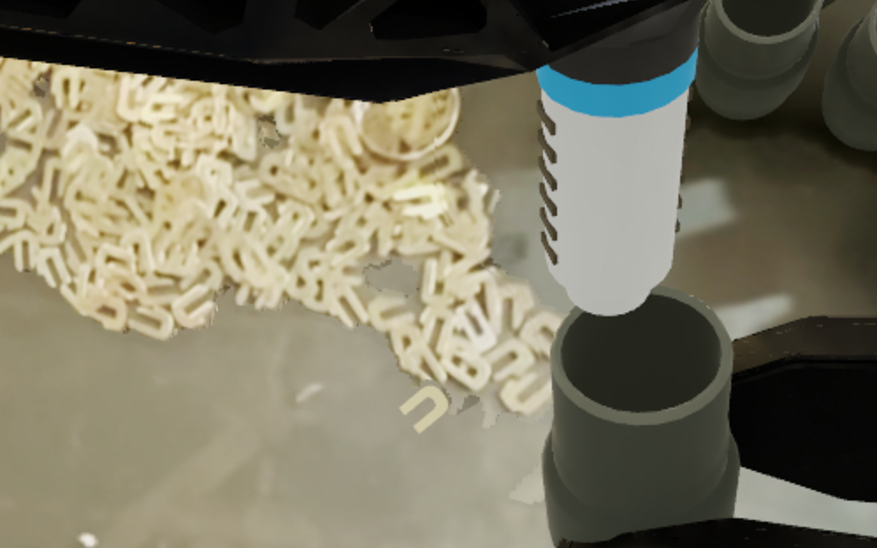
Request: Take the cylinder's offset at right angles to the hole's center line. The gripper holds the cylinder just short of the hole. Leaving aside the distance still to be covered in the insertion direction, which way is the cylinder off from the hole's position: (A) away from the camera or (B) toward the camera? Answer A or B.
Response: A

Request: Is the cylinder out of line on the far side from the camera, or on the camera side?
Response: On the far side from the camera, 8.4 mm.

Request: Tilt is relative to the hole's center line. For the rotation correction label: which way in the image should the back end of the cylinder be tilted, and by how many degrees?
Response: Left, 3°

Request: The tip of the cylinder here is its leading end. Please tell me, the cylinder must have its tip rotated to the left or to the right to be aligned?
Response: To the right.

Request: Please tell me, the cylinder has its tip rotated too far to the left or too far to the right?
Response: Too far to the left.

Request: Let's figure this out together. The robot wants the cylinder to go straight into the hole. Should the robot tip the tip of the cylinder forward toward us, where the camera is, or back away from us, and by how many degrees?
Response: Back away from us, 2 degrees.

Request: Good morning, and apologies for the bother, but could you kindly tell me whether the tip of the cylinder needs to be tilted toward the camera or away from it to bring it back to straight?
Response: Away

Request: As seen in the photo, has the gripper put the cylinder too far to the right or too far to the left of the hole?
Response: It has put it too far to the left.
